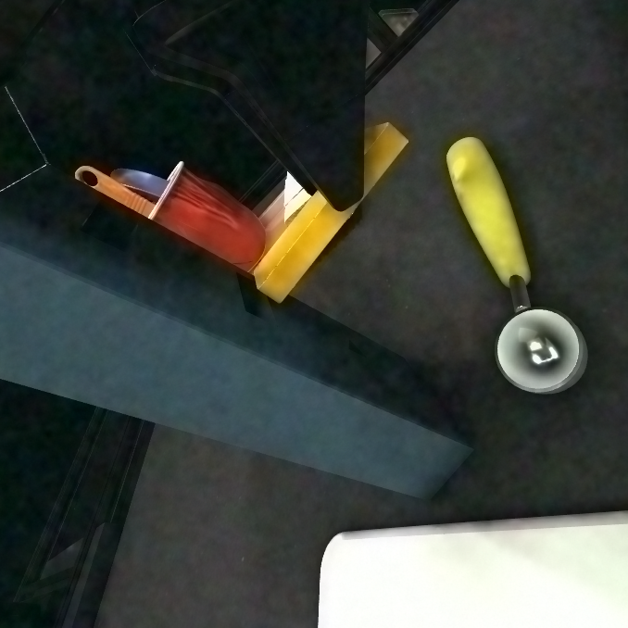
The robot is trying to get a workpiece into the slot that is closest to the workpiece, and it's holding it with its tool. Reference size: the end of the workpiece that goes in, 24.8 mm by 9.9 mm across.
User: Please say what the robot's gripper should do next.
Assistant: Tilt the workpiece's tail end 5.2° nearer to the camera, pivoting on its leading end. Roll it 10.7° anticlockwise, as seen from its tail end. Move the workpiece 11 mm nearer to the camera. Then slide it straight in.
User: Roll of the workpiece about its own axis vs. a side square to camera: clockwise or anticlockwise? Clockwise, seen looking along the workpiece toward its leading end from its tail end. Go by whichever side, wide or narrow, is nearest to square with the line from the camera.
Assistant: Anticlockwise
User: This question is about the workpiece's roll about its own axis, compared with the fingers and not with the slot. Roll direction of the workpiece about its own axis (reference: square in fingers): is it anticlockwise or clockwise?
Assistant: Clockwise
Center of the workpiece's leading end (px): (265, 287)
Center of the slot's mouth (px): (255, 297)
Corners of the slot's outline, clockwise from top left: (235, 271), (263, 286), (278, 326), (245, 311)
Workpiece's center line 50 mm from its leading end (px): (345, 184)
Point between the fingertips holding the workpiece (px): (338, 196)
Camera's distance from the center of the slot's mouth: 13.7 cm
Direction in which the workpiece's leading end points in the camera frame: [-0.62, 0.79, 0.01]
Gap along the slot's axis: 1 mm
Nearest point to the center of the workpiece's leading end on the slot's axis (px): (257, 294)
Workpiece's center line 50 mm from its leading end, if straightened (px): (344, 182)
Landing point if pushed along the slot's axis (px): (262, 290)
